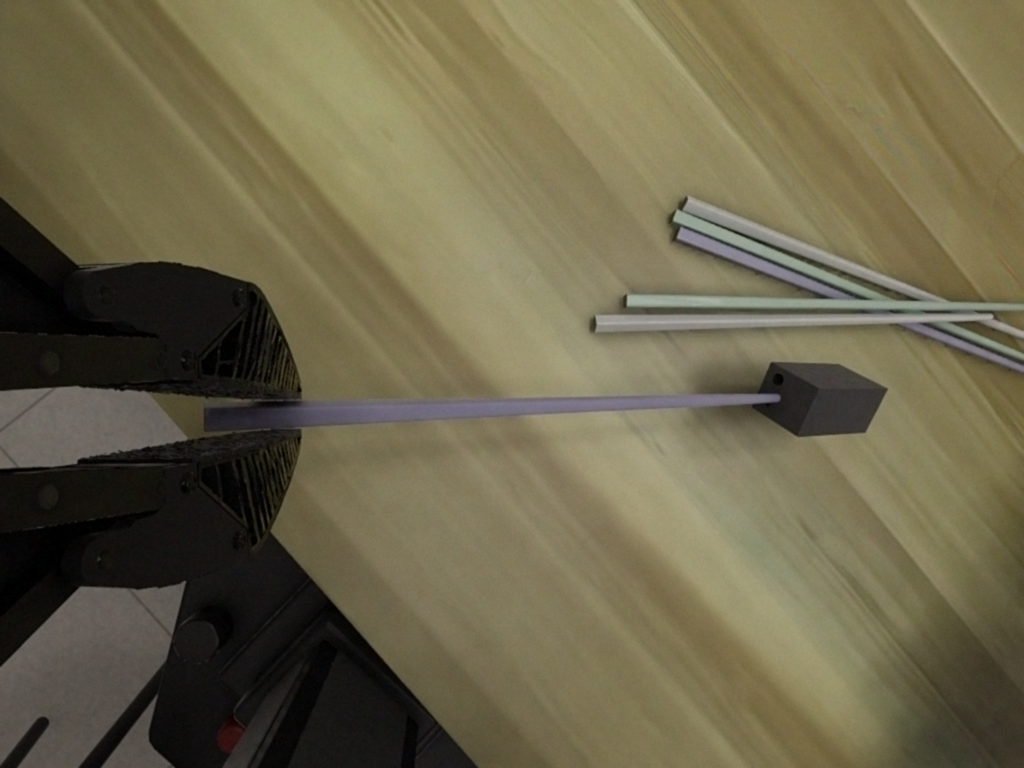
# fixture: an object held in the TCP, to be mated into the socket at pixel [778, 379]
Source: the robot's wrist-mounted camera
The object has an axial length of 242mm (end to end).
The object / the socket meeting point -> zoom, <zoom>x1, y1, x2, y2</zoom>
<zoom>710, 350, 810, 450</zoom>
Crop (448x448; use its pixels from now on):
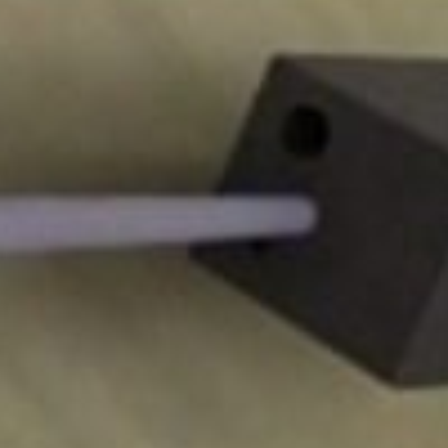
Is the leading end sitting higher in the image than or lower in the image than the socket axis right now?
Lower
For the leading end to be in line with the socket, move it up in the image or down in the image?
Up
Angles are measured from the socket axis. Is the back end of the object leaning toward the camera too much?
No
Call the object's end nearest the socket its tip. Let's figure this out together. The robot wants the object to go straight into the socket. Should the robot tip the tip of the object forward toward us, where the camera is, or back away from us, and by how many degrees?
Back away from us, 4 degrees.
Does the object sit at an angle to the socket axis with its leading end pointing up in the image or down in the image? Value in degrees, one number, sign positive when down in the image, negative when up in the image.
-1
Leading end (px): (304, 214)
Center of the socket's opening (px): (304, 132)
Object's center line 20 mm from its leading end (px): (166, 219)
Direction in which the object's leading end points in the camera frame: [0.90, -0.01, 0.44]
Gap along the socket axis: 0.2 mm
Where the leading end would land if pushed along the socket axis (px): (305, 214)
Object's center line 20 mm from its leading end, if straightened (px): (175, 216)
